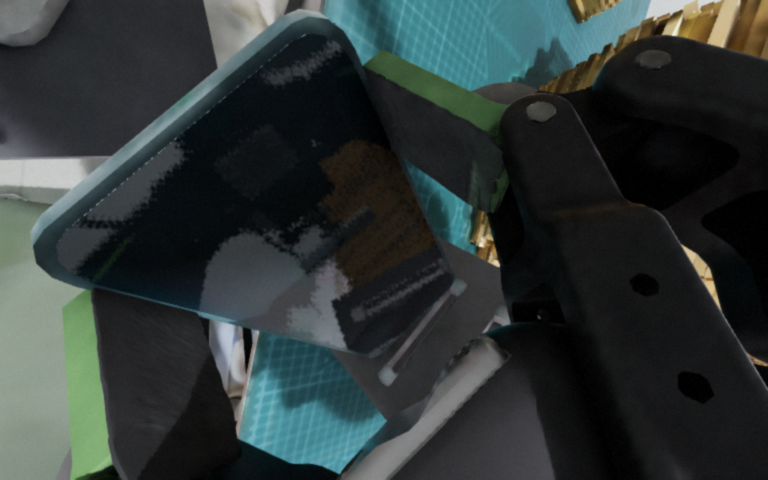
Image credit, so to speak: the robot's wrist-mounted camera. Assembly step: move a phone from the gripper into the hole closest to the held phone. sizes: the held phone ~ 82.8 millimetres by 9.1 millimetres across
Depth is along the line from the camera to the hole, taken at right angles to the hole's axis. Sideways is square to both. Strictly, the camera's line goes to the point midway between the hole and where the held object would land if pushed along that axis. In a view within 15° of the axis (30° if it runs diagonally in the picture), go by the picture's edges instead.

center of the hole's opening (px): (425, 327)

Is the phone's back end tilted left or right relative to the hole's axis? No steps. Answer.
left

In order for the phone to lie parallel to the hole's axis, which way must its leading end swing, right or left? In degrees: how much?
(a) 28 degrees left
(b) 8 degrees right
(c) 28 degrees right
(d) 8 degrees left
d
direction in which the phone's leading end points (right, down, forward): [0.39, 0.49, 0.78]
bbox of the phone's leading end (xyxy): [375, 279, 452, 354]
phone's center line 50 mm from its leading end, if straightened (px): (397, 284)
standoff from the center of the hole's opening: 23.6 mm

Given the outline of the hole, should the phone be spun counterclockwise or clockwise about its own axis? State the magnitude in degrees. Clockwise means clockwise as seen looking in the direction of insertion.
counterclockwise, 11 degrees
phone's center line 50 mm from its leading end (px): (388, 295)

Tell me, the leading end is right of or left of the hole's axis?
left

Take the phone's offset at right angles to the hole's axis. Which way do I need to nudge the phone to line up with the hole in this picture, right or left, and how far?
Right, 3.9 mm

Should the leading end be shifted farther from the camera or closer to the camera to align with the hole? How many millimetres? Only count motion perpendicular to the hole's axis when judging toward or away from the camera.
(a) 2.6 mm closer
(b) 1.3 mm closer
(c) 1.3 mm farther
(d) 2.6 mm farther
a
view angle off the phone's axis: 21 degrees
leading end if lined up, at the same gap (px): (420, 316)

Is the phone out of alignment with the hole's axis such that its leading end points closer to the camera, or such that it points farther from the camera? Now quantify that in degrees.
farther, 4 degrees

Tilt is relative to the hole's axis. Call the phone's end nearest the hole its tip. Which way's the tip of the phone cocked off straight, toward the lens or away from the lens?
Away
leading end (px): (413, 315)
